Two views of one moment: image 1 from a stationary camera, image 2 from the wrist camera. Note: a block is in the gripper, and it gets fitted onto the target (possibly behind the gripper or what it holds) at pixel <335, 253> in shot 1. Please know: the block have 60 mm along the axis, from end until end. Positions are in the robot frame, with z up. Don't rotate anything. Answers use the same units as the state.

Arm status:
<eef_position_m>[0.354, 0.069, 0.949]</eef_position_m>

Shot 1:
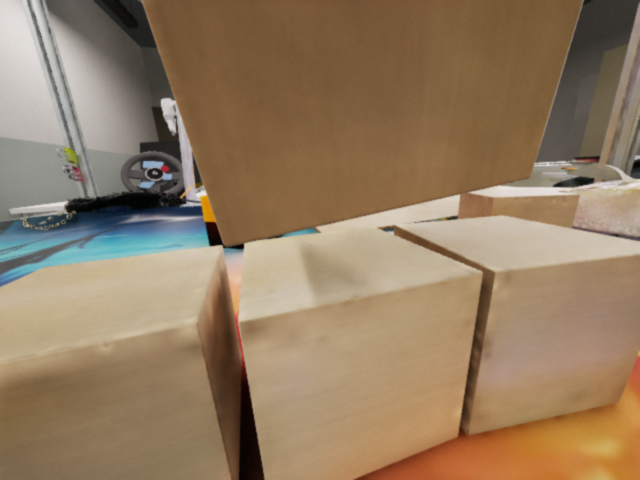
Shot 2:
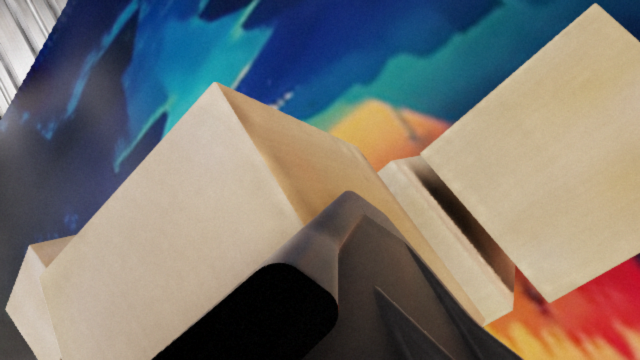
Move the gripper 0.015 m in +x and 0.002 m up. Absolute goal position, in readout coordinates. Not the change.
[0.369, 0.069, 0.951]
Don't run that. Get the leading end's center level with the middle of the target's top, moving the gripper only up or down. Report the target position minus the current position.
[0.000, 0.000, -0.024]
